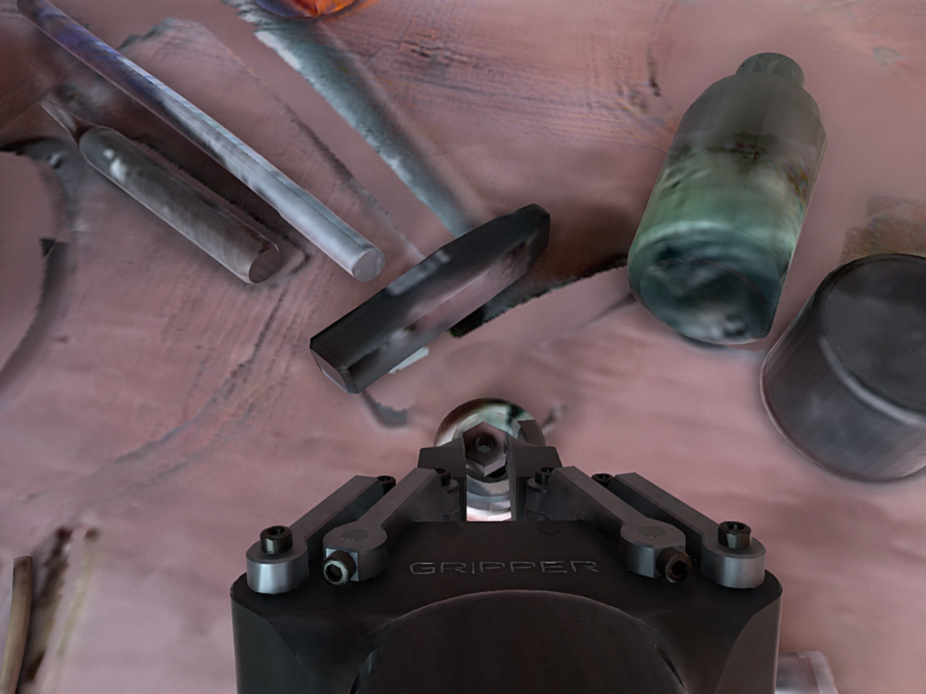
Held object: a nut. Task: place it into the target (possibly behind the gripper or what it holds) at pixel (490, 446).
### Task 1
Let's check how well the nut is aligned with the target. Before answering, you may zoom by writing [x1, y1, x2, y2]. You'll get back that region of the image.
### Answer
[400, 390, 560, 550]
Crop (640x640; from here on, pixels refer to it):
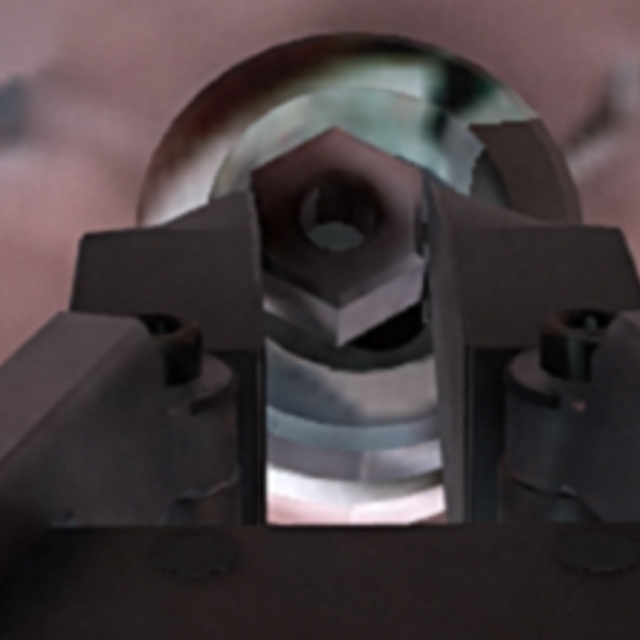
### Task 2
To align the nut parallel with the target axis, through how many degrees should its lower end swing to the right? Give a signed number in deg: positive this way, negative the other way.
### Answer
0
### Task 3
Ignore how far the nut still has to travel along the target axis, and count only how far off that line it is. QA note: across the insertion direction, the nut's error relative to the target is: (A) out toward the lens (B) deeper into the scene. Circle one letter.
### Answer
A
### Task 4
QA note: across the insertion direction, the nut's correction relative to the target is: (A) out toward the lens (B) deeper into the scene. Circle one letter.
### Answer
B
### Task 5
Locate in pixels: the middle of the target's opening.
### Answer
(360, 226)
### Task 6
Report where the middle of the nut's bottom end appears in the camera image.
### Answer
(334, 259)
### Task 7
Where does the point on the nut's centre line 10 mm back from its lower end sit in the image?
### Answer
(337, 212)
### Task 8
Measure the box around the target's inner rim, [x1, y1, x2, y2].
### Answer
[209, 90, 512, 370]
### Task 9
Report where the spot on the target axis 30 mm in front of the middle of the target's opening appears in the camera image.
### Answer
(369, 72)
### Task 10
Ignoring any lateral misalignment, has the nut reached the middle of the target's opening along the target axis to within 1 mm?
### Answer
yes
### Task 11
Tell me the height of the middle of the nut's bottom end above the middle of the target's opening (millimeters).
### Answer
0
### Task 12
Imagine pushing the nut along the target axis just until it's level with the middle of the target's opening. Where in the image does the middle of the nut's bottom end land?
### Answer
(334, 260)
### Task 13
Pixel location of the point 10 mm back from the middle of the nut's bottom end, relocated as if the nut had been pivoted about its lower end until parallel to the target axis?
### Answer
(336, 212)
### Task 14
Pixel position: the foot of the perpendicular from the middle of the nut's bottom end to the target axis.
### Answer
(360, 225)
